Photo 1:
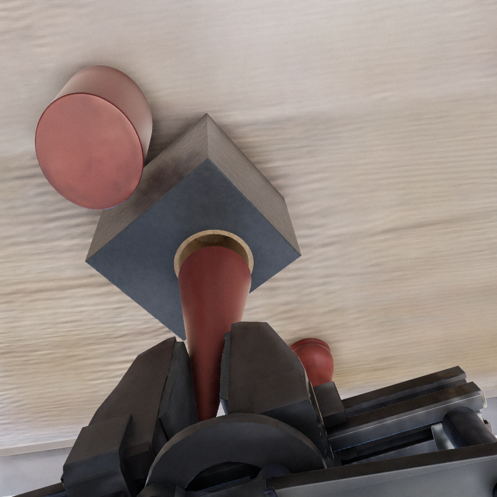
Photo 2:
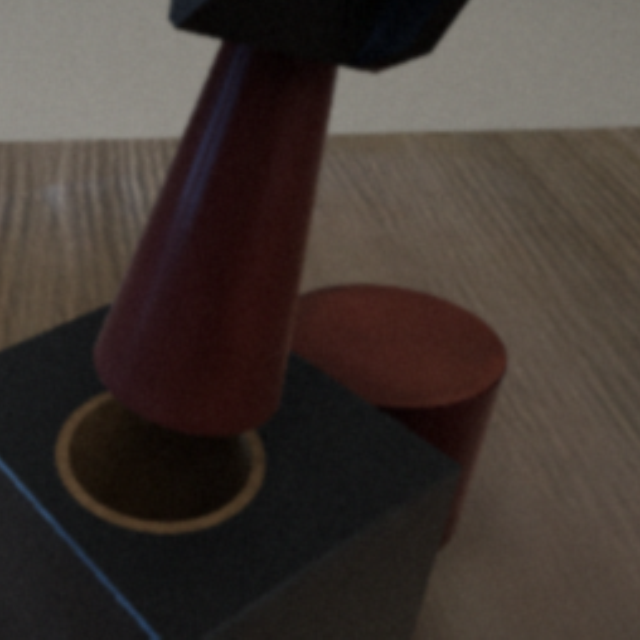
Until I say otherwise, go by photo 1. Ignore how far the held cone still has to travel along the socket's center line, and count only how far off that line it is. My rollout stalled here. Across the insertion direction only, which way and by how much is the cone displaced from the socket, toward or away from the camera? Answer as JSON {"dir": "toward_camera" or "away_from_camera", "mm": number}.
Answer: {"dir": "toward_camera", "mm": 3.0}
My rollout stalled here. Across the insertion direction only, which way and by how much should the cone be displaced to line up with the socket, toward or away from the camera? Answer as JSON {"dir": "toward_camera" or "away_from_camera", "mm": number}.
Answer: {"dir": "away_from_camera", "mm": 3.0}
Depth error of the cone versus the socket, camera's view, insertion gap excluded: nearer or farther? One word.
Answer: nearer
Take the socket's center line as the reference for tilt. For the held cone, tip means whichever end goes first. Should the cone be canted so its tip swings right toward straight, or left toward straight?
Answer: Left
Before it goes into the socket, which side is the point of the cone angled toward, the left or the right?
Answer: It's angled toward the right.
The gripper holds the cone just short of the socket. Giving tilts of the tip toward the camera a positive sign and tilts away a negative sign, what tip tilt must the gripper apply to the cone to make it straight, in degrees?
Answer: +11°
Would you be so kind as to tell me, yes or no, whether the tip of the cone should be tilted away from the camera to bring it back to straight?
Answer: No
